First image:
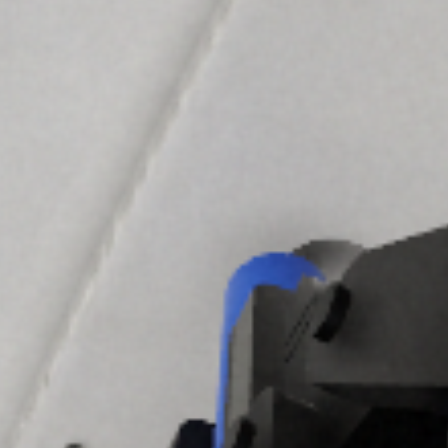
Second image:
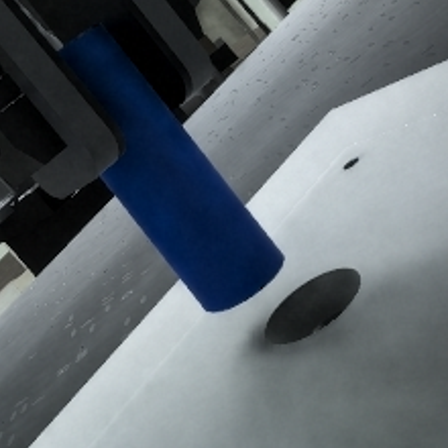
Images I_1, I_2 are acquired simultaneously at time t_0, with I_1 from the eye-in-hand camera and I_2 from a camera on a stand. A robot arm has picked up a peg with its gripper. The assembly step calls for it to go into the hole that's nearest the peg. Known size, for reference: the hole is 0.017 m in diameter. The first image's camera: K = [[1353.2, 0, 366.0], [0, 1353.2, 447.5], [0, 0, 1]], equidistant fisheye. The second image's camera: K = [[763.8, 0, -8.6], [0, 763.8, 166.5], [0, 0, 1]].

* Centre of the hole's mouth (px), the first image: (330, 290)
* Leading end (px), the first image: (277, 300)
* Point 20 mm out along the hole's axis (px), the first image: (333, 357)
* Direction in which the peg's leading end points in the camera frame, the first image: [-0.07, -0.50, 0.86]
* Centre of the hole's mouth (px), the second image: (310, 304)
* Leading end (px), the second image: (245, 284)
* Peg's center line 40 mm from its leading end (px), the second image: (96, 94)
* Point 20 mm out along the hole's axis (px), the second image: (227, 209)
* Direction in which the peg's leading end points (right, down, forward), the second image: [0.61, 0.79, -0.03]
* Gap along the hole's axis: 6.8 mm
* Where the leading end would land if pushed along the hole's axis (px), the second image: (272, 315)
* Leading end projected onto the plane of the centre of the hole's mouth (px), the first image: (278, 279)

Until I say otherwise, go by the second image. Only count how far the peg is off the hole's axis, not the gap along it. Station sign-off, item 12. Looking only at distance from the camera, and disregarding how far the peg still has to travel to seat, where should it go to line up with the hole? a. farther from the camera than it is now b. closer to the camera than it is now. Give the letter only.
b

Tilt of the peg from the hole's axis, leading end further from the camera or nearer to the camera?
Nearer

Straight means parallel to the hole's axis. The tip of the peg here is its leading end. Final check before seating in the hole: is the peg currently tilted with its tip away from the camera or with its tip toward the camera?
It is tilted with its tip 3° toward the camera.

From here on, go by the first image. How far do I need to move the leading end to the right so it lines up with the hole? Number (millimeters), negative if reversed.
7.9
